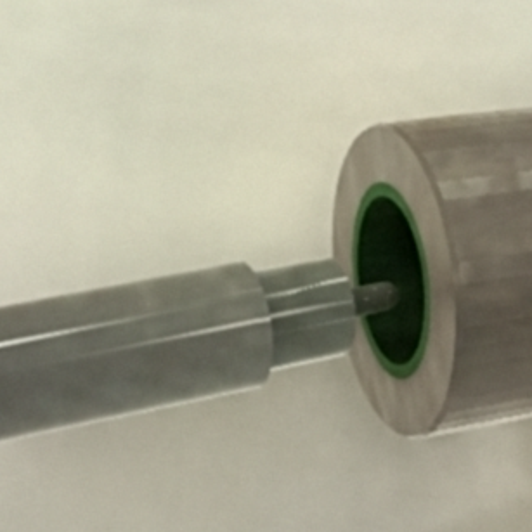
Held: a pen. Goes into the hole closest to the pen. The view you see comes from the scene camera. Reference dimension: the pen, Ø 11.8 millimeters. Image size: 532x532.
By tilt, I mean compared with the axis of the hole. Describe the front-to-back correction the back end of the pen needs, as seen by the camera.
Leaning away from the camera
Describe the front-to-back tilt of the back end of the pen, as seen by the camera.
Leaning toward the camera
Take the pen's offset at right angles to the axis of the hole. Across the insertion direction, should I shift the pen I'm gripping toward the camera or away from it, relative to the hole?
I should shift it away from the camera.
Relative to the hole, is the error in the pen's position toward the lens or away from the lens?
Toward the lens
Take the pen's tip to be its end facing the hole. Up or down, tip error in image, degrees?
Up 3°
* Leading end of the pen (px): (398, 293)
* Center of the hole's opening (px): (389, 280)
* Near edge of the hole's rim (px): (422, 275)
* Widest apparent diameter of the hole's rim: 170 px
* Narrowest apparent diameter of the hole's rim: 64 px
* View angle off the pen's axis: 66°
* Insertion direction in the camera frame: [0.86, -0.05, 0.51]
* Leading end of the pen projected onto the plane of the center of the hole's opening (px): (406, 292)
